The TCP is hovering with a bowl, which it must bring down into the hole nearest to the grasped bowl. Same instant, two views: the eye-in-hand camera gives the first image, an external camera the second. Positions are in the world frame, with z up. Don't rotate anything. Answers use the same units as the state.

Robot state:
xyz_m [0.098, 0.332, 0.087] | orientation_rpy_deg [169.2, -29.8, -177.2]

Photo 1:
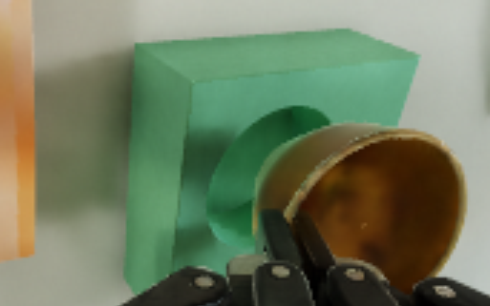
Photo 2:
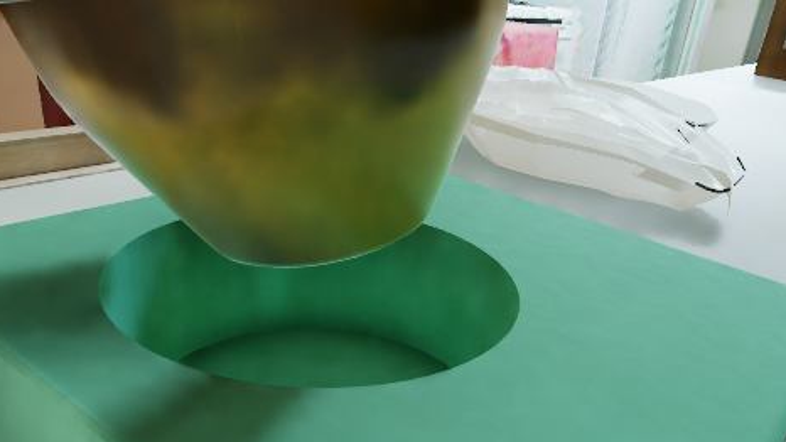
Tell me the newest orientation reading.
[169.2, -29.8, -177.2]
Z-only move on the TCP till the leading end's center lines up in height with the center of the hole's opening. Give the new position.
[0.098, 0.332, 0.080]
